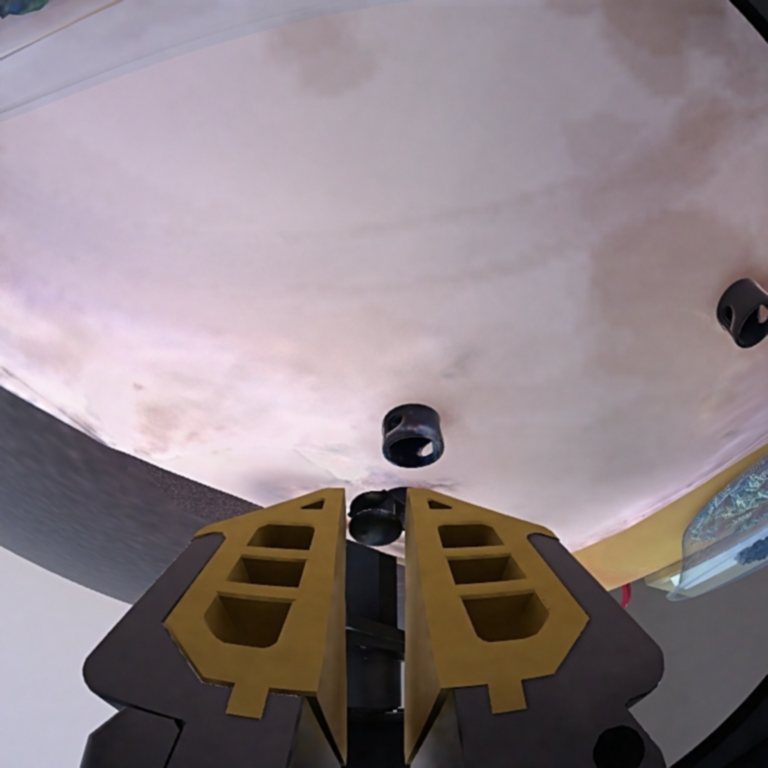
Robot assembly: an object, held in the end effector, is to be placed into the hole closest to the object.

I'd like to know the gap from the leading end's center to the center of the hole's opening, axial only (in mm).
12.9 mm

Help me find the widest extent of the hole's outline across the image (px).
51 px

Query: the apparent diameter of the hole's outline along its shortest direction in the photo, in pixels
29 px

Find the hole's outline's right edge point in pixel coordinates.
(439, 451)

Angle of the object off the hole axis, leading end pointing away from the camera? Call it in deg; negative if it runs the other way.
16

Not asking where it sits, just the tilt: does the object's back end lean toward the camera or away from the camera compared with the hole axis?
Toward

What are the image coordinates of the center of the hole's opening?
(413, 452)

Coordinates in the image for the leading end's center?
(375, 508)

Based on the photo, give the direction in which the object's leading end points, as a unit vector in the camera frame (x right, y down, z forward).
[-0.01, -0.49, 0.87]

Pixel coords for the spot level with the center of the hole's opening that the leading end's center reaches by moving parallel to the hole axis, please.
(376, 466)

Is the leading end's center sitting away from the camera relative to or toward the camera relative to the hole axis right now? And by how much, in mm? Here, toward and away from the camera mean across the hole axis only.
Away, 6.2 mm

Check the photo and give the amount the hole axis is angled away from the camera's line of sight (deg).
55°
